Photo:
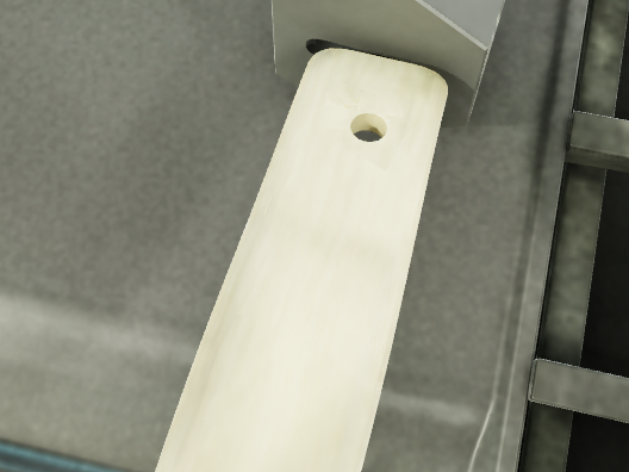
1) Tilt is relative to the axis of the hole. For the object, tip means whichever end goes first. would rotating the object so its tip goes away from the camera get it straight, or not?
no
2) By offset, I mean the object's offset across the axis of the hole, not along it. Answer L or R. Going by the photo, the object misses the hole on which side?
R
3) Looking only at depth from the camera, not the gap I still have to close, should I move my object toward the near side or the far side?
Toward the far side.
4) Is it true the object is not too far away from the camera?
Yes
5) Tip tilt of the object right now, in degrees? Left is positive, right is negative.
+3°
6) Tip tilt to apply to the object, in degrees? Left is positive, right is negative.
-3°
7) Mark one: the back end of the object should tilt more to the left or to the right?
left
